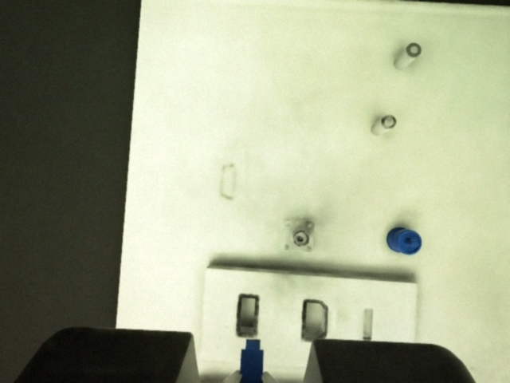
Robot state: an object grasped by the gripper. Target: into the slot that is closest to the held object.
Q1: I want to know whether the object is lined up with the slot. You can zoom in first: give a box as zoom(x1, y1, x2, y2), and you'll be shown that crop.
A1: zoom(170, 243, 310, 383)
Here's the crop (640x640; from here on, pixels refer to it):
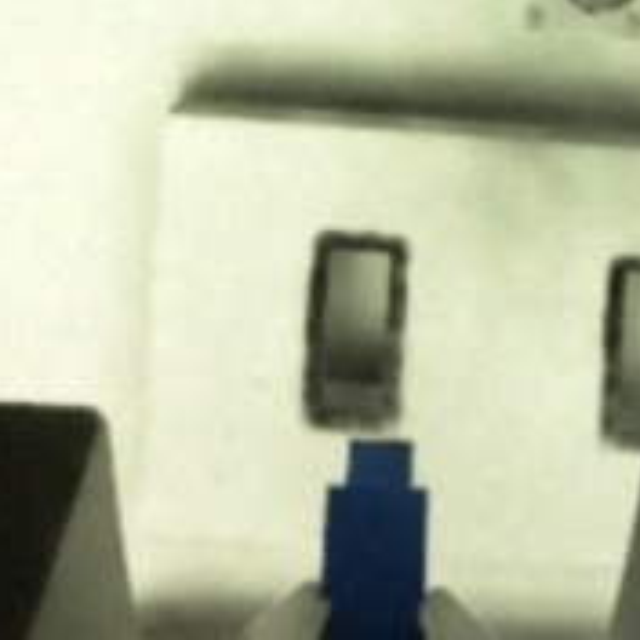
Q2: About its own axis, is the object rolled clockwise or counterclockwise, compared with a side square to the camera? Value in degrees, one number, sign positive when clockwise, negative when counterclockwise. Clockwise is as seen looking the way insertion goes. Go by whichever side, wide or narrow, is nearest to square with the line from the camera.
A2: -3
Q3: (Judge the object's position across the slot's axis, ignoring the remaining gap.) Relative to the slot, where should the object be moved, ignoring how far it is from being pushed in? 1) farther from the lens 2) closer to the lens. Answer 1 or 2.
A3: 2
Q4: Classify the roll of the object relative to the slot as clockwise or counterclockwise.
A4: Counterclockwise
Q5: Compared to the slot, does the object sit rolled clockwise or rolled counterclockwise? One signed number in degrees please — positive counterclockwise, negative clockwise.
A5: 3
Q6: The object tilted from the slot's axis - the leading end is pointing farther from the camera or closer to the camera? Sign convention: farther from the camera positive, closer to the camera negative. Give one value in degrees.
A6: -7
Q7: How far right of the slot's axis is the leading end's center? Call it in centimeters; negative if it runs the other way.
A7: 0.48
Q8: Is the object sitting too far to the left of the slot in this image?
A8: No
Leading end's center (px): (380, 527)
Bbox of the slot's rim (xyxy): [317, 248, 391, 415]
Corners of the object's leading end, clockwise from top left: (349, 438), (413, 441), (409, 614), (347, 612)
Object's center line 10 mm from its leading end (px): (376, 587)
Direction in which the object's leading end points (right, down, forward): [0.03, -0.09, 1.00]
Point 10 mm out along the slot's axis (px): (350, 360)
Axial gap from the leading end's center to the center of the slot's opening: 2.97 cm
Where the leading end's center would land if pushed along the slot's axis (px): (387, 414)
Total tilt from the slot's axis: 7 degrees
